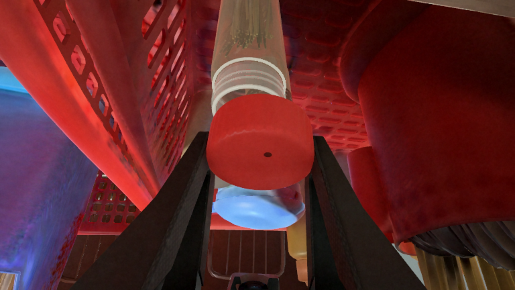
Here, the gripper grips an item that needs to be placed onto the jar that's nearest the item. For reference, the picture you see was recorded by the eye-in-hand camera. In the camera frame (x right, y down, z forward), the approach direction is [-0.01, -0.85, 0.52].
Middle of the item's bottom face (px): (261, 133)

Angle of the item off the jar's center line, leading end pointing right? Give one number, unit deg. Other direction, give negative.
3

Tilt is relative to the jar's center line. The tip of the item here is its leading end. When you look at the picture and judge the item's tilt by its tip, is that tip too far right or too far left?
The tip is too far right.
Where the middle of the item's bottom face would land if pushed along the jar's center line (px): (260, 110)
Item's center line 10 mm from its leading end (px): (260, 152)

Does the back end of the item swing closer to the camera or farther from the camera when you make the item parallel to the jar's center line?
Farther

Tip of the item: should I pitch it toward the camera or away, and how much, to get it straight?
Toward, 8°
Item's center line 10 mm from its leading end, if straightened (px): (261, 153)
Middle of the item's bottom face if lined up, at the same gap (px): (248, 136)
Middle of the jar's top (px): (248, 113)
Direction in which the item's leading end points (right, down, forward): [0.04, -0.78, 0.63]
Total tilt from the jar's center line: 8 degrees
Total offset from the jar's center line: 5.7 mm
